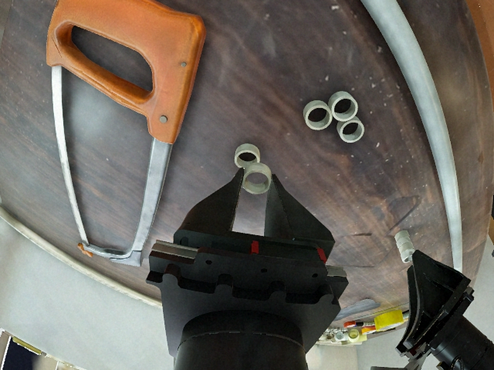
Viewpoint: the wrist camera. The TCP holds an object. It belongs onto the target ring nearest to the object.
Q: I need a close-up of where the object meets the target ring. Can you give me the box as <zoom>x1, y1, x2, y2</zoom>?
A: <zoom>210, 110, 310, 210</zoom>
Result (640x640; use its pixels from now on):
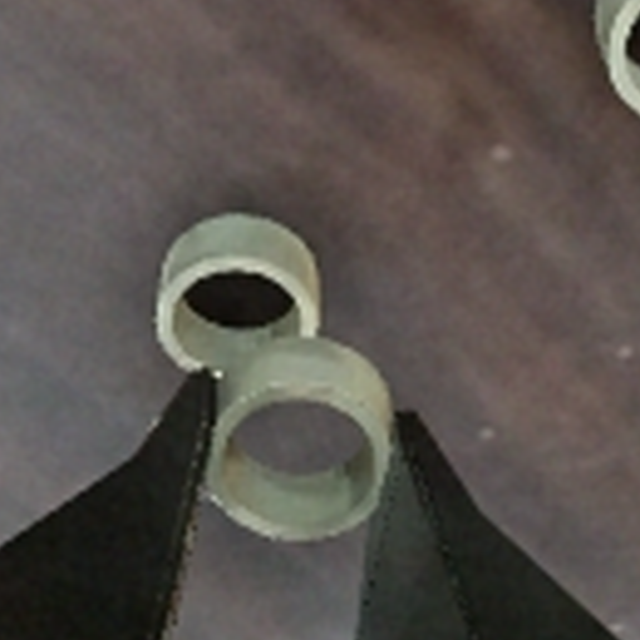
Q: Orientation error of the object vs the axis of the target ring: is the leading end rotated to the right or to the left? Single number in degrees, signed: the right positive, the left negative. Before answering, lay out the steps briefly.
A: Leading end at (300, 414)
10 mm back along its center line: (298, 464)
If it were straight, that would be at (299, 473)
The difference has a component of 1.0 px to the left
At about 9.07 px/mm, that's 1.0 / 9.07 = 0.1 mm
Its back end leans asin(0.1 / 10) = 1° that way, so its leading end points to the right
So: 1
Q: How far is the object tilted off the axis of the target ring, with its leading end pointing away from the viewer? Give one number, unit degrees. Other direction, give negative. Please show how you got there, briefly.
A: If it were straight, the object would be seen about 40° from end-on
It's seen about 33° from end-on
Its back end leans 40 - 33 = 7° toward the viewer, so its leading end points away from the viewer
So: 7
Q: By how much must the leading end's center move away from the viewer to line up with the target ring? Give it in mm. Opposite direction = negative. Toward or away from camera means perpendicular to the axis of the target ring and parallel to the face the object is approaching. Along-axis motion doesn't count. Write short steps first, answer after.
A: Leading end at (300, 414), target ring at (237, 323)
Gap along the axis ≈ 25.1 mm
Pushed straight on, it lands at (302, 287)
Its miss has a component of 39.6 px toward the viewer
Scale that way ≈ 6.26 px/mm
Offset = 39.6 / 6.26 = 6.3 mm
So: 6.3
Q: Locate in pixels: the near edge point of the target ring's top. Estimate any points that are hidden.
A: (238, 256)
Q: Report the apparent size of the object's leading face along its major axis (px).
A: 183 px
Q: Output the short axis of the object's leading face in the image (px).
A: 153 px
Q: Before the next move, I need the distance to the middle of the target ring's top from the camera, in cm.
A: 19.6 cm
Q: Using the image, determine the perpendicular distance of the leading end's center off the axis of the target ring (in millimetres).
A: 10.4 mm
